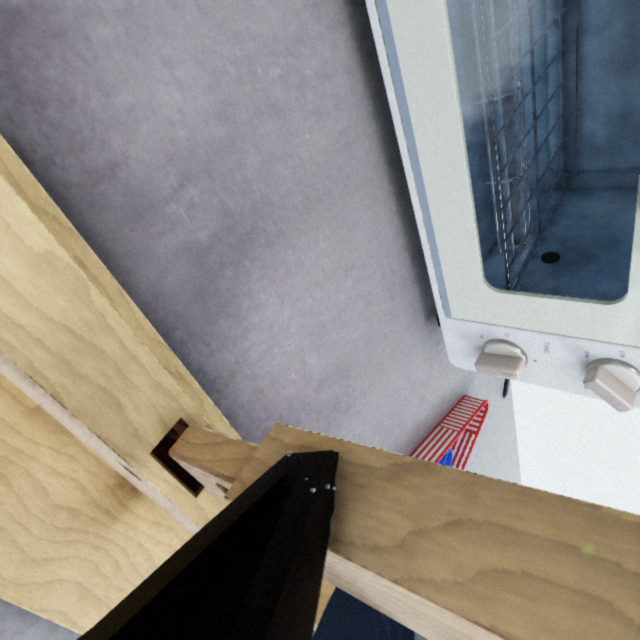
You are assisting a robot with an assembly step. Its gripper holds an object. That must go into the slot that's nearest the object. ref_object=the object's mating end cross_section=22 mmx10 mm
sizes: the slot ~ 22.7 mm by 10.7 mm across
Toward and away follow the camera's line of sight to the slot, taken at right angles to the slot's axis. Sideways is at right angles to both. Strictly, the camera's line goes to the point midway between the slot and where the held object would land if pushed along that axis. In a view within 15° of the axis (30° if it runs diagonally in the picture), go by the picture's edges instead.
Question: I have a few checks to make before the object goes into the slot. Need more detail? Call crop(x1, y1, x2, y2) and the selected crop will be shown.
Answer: crop(150, 280, 510, 640)
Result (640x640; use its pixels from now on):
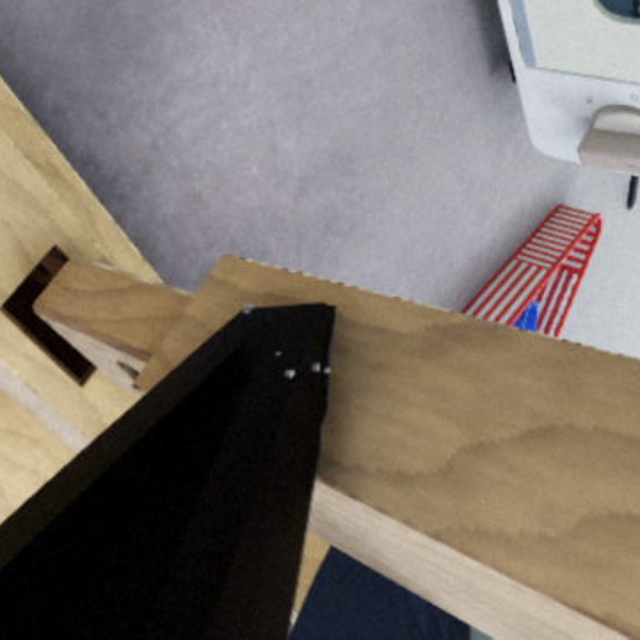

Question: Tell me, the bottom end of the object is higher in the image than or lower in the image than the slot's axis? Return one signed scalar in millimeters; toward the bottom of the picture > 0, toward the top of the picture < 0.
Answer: -1.7

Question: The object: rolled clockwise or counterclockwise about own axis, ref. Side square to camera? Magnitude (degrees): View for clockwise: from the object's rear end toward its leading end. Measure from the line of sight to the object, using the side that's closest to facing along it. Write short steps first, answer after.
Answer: Across its leading end, its midline runs from x=74, y=348 to x=115, y=293
Square to the camera, that would run from x=80, y=352 to x=109, y=289
So it's rolled about 15° clockwise
Answer: Clockwise, 15 deg

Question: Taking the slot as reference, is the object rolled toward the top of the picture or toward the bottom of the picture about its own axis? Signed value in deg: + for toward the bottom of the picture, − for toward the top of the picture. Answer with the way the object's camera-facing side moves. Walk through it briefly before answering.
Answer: Across its leading end, its midline runs from x=74, y=348 to x=115, y=293
Matched to the slot, that would run from x=73, y=347 to x=115, y=293
So it's rolled about 1° toward the bottom of the picture
Answer: 1

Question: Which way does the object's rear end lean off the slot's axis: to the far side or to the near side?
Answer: Near side

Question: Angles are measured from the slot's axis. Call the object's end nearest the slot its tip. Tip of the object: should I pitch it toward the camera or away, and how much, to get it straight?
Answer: Toward, 11°

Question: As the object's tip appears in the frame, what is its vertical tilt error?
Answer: Tip tilted down

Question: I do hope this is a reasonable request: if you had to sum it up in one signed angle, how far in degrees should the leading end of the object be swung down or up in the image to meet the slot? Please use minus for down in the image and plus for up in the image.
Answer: +3°
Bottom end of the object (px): x=95, y=320
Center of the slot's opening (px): x=69, y=318
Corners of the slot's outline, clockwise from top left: x=55, y=247, x=126, y=327, x=82, y=385, x=1, y=308
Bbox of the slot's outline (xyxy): [1, 247, 126, 385]
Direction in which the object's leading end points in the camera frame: [-0.70, 0.00, 0.71]
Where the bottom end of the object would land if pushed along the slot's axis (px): x=75, y=309
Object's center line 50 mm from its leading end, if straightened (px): x=358, y=466
